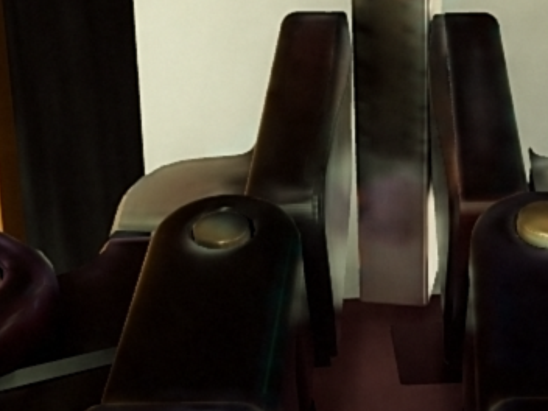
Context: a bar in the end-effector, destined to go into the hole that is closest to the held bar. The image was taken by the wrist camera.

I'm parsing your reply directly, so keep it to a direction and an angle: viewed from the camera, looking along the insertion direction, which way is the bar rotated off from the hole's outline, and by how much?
clockwise 14°

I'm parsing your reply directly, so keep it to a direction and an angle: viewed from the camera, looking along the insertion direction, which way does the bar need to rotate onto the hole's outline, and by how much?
counterclockwise 14°

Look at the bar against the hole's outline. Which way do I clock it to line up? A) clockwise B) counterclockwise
B

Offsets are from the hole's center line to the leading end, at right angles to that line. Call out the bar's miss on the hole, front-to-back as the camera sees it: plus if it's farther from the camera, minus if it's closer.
+8.3 mm

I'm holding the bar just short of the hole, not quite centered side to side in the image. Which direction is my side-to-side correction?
Rightward.

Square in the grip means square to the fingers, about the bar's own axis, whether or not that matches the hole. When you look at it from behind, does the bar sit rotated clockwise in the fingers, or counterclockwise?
clockwise
